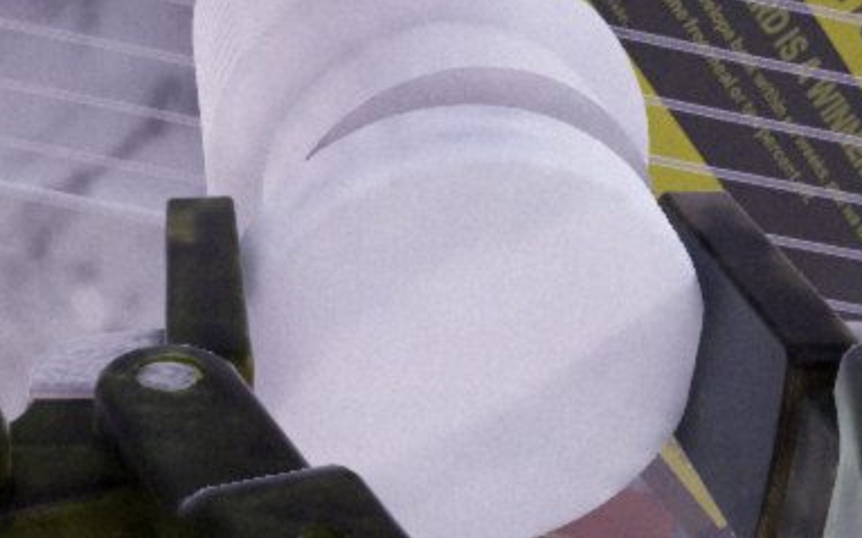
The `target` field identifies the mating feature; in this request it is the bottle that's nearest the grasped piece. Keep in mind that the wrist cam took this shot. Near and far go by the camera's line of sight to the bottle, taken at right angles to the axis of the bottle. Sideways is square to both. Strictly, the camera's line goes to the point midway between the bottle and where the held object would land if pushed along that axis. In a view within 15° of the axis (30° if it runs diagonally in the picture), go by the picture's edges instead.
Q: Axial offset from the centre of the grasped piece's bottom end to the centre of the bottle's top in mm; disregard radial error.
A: 6.4 mm
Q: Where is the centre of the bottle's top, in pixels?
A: (465, 252)
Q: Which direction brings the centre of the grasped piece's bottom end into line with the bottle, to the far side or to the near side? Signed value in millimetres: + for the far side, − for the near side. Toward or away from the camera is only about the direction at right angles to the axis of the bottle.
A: -2.3
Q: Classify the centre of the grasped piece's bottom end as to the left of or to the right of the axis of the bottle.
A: Left
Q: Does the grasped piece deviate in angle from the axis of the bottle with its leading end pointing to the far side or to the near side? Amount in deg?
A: Near side, 5°
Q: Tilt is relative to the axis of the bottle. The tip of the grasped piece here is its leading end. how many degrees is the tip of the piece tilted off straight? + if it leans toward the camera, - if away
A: +5°
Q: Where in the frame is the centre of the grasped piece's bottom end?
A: (446, 311)
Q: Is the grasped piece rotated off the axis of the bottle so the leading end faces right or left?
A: Right
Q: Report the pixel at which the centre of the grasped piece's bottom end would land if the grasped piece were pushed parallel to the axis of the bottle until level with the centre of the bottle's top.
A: (435, 286)
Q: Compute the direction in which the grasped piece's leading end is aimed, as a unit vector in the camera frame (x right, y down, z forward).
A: [-0.01, -0.53, 0.85]
